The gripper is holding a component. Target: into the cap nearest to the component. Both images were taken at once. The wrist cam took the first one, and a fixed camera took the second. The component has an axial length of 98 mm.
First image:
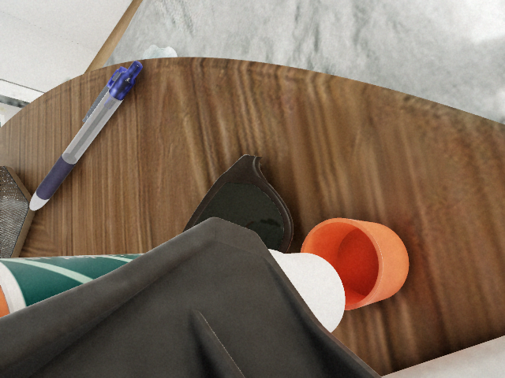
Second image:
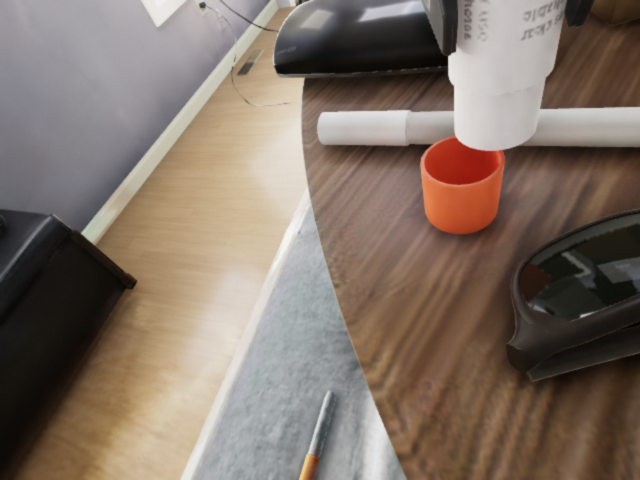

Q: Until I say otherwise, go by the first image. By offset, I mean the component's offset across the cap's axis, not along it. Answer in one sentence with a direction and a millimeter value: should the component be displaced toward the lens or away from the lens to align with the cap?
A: It should be displaced 7.1 mm toward the lens.
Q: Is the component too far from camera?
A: Yes
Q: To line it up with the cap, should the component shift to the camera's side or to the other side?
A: the camera's side
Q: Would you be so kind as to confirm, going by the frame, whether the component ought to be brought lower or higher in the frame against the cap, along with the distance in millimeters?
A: Higher, 7.6 mm
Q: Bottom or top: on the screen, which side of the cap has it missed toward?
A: bottom
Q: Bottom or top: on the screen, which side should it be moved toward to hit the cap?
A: top
